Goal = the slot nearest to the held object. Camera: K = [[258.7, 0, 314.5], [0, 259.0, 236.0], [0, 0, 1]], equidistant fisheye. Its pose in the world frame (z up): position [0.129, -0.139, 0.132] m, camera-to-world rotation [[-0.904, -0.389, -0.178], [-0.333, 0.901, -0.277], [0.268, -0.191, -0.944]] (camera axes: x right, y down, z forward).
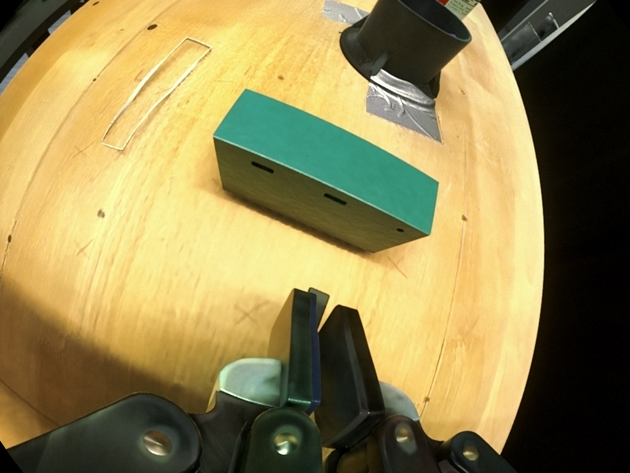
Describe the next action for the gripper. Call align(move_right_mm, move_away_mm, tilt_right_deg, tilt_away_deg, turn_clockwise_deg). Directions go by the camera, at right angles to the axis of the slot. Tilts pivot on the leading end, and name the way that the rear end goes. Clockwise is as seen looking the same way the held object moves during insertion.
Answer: align(-5.7, 2.3, 1, 1, -7)
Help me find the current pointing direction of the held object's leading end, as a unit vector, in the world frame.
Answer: [-0.01, -1.00, -0.01]
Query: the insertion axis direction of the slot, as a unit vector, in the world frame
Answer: [0.00, -1.00, 0.00]
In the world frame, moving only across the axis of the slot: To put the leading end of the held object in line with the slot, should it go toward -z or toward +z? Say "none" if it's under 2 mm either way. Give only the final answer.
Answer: -z
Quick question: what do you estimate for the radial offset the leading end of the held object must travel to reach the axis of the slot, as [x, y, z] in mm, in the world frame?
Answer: [5.0, 0.0, -3.6]
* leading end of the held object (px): (320, 290)
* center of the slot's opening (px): (335, 199)
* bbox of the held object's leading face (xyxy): [309, 286, 330, 294]
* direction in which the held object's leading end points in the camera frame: [0.34, -0.89, 0.29]
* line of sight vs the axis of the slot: 64.7 deg
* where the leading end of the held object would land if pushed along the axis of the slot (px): (350, 201)
